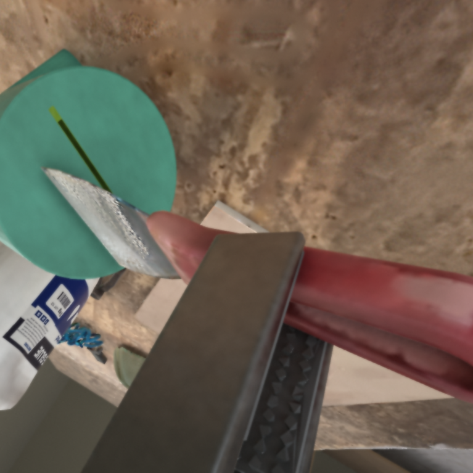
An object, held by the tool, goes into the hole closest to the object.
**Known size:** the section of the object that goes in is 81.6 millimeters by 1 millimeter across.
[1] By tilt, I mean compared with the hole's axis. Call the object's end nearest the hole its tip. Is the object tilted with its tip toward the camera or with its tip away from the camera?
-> It's tilted 3.5° with its tip away from the camera.

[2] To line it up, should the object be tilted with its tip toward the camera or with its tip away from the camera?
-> Tilt it 3.5° with its tip toward the camera.

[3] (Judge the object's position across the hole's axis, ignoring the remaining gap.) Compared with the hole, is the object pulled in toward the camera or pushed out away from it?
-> Pulled in

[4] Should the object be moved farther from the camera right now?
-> Yes

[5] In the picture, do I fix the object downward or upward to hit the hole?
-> Fix it upward in the picture.

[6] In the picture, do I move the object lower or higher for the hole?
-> Move it higher in the picture.
